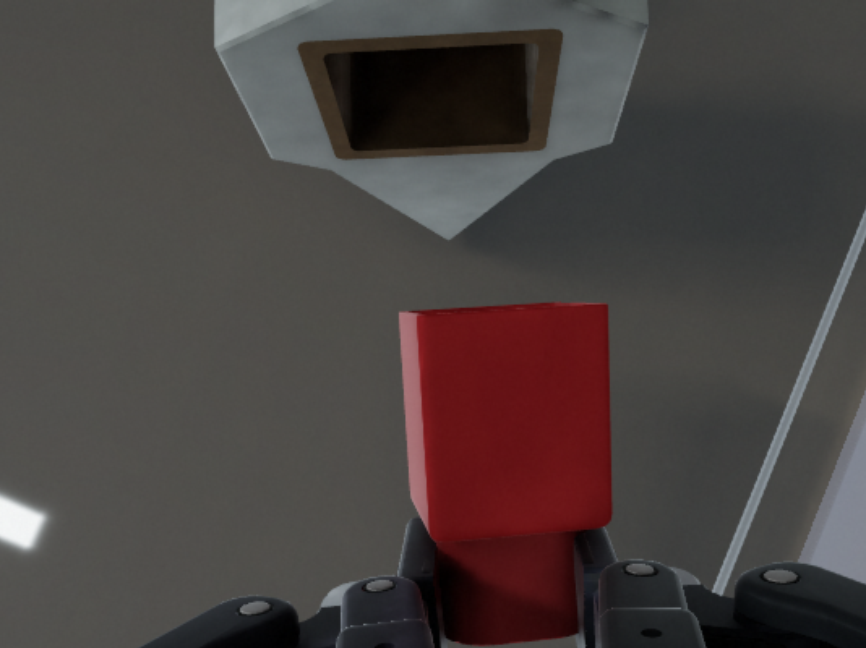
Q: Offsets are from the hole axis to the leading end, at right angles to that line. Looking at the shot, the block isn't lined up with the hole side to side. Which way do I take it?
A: Left

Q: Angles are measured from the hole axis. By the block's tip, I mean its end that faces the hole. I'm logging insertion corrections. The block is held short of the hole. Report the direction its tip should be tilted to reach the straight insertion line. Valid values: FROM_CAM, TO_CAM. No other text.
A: FROM_CAM
